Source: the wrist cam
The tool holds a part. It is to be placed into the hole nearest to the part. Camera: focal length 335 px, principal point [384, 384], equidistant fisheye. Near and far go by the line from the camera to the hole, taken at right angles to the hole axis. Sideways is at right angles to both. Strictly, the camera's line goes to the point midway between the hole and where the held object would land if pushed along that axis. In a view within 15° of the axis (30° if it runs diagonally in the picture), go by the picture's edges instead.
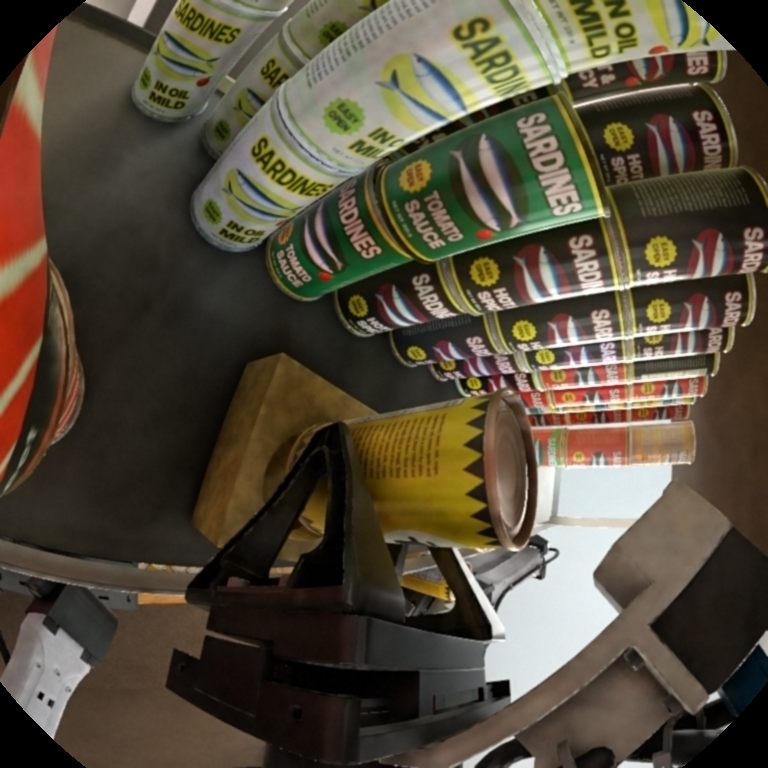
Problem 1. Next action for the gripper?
Tilt the part's tail end 8° toward the bottom of the picture, pivoting on its leading end. Shift the part 6 mm toward the bottom of the picture and 3 mm toward the viewer. Then guide it straight in.
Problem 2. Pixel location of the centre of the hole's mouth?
[312, 486]
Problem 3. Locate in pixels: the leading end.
[331, 479]
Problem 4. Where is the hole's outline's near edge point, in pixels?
[263, 475]
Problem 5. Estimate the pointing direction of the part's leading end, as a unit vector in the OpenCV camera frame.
[-0.79, 0.20, 0.58]
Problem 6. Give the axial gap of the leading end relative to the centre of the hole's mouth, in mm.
9 mm
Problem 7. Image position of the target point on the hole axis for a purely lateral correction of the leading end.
[324, 489]
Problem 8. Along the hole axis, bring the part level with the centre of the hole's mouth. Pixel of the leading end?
[319, 476]
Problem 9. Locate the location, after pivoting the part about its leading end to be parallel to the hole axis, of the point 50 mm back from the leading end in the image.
[420, 493]
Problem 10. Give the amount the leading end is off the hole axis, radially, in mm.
6 mm
